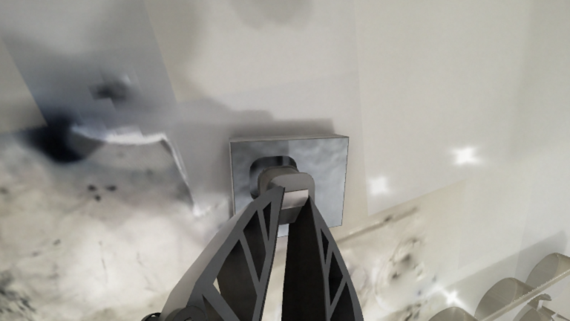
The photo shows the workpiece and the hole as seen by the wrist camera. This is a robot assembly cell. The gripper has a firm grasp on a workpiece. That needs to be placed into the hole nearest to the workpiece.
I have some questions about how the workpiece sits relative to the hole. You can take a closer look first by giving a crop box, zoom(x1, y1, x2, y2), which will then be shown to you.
zoom(230, 140, 330, 240)
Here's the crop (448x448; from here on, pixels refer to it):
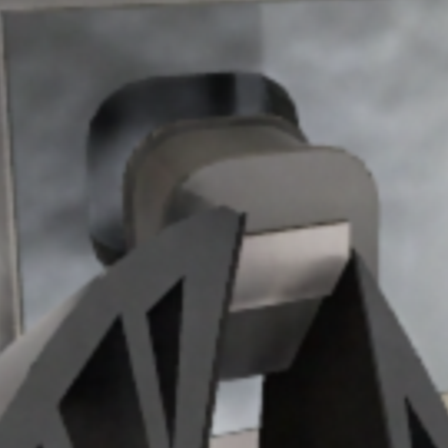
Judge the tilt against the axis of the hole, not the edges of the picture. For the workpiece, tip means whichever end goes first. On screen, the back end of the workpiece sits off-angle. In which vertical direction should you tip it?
Down
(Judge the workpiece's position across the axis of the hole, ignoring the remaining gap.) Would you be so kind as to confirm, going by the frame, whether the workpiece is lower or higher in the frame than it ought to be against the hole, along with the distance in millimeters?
Lower, 1.4 mm
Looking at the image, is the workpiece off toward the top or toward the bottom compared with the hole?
It's off toward the bottom of the image.
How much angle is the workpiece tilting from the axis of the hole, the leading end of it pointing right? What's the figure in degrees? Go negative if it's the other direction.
-2
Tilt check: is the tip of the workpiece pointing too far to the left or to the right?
left
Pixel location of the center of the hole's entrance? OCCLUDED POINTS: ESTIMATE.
[197, 180]
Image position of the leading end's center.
[221, 214]
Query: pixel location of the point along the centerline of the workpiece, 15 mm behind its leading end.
[260, 250]
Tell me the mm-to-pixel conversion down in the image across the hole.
6.5
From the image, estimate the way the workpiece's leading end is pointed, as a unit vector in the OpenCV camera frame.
[-0.34, -0.17, 0.93]
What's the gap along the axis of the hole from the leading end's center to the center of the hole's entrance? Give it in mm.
10.4 mm
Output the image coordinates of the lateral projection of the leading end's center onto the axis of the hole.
[216, 205]
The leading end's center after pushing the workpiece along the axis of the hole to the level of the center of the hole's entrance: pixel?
[201, 188]
